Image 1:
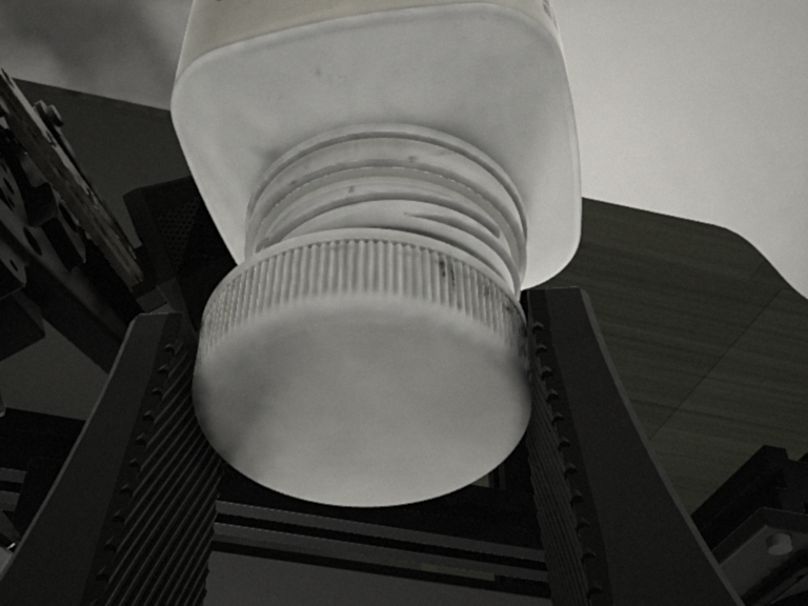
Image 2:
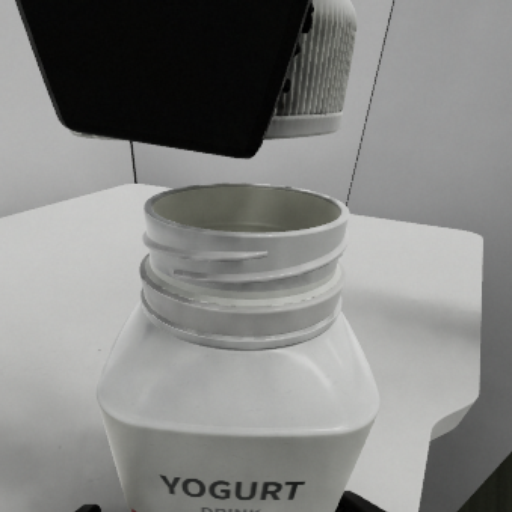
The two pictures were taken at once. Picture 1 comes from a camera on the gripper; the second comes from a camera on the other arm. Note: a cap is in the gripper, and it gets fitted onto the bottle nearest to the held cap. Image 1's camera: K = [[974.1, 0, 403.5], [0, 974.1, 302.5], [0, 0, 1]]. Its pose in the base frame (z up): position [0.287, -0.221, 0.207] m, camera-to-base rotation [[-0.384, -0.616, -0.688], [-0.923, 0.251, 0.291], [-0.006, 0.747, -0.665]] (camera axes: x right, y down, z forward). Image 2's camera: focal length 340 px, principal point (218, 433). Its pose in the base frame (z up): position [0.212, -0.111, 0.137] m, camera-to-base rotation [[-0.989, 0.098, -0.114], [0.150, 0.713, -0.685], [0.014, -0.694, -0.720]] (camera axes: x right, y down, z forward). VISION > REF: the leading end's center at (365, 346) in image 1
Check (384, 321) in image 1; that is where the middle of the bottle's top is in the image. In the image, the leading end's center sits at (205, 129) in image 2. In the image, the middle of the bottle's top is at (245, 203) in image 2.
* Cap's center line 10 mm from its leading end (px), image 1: (363, 411)
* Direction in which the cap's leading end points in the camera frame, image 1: [-0.01, -0.73, 0.68]
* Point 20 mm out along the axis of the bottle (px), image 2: (256, 24)
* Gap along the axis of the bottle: 9.6 mm
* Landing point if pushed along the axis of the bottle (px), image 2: (206, 203)
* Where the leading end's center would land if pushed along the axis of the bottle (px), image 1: (367, 288)
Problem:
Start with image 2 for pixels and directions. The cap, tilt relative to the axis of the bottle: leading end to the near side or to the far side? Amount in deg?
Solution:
Near side, 1°
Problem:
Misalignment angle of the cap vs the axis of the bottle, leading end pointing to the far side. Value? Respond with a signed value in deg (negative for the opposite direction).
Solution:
-1
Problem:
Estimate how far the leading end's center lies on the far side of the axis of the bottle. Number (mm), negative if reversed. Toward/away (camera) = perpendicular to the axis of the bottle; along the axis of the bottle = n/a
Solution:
-0.6
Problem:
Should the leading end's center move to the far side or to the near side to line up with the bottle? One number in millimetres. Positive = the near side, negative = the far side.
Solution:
-0.6
